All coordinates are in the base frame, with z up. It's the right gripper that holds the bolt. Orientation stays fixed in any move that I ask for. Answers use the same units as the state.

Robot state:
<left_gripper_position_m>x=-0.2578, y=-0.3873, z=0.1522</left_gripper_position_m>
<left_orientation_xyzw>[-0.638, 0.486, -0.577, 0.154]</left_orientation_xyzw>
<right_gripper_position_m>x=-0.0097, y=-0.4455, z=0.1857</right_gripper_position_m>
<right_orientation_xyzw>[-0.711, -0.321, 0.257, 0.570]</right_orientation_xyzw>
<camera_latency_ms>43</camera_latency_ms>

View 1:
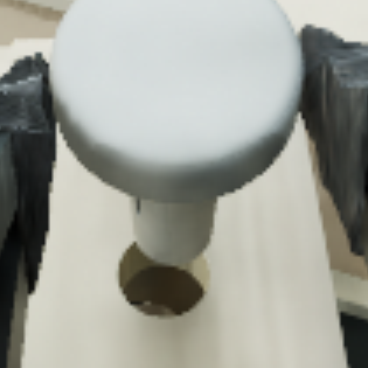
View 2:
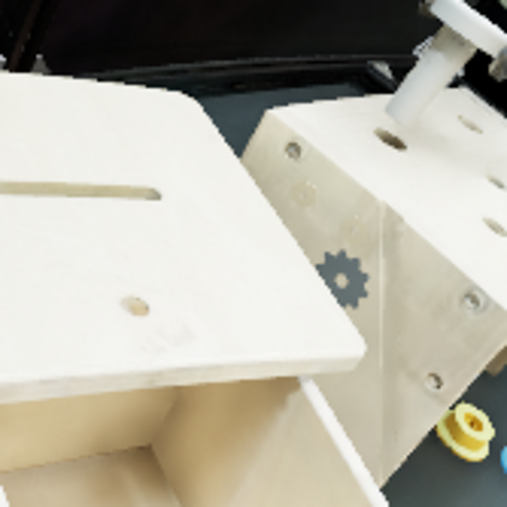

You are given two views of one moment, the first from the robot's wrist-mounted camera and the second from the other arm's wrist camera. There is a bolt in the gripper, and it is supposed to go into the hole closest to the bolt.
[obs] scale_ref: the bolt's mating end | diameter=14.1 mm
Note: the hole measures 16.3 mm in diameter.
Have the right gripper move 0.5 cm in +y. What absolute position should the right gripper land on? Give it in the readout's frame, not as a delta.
x=-0.0097, y=-0.4405, z=0.1857
